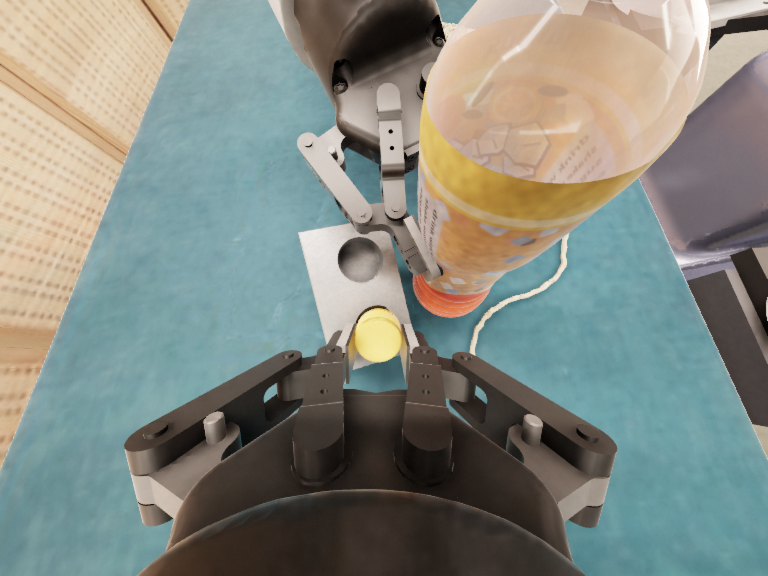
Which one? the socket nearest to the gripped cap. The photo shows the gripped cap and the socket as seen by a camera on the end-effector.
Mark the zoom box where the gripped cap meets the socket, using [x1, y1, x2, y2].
[340, 270, 440, 370]
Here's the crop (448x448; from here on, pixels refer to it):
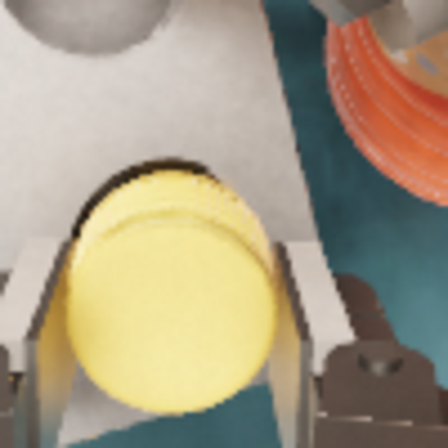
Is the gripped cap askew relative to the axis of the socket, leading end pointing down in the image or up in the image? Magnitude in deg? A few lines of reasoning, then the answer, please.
Leading end at (173, 266)
20 mm back along its center line: (172, 316)
If it were straight, that would be at (201, 289)
The difference has a component of 27.4 px down in the image
At about 7.28 px/mm, that's 27.4 / 7.28 = 3.8 mm
Its tail end leans asin(3.8 / 20) = 11° that way, so its leading end points up in the image
=> 11° up
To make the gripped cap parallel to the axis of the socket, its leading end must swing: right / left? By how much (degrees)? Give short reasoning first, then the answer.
Leading end at (173, 266)
20 mm back along its center line: (172, 316)
If it were straight, that would be at (201, 289)
The difference has a component of 28.5 px left
At about 7.1 px/mm, that's 28.5 / 7.1 = 4.0 mm
Its tail end leans asin(4.0 / 20) = 12° that way, so its leading end points right
=> 12° left
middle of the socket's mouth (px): (168, 259)
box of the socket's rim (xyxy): [66, 158, 265, 361]
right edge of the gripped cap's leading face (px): (270, 270)
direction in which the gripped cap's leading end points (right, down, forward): [-0.01, -0.17, 0.99]
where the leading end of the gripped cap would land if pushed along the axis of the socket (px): (164, 259)
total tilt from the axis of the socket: 16°
